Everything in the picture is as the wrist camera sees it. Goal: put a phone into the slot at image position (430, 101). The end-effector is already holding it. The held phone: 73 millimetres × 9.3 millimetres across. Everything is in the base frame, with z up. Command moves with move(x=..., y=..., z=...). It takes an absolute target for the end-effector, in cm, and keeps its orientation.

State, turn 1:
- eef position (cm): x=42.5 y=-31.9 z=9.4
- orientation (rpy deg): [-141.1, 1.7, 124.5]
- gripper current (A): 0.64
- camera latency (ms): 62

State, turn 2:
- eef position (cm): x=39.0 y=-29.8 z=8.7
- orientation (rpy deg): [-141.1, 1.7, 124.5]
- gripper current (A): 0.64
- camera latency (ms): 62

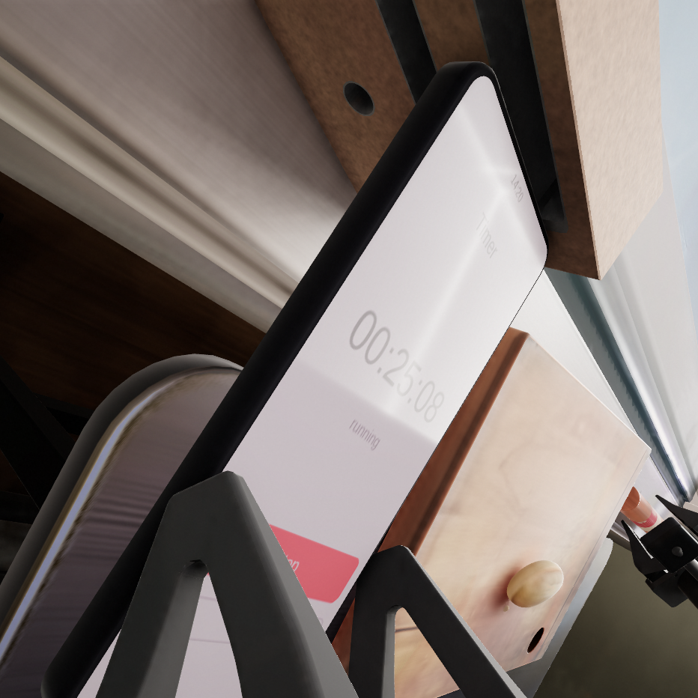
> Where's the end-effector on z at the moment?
8.7 cm
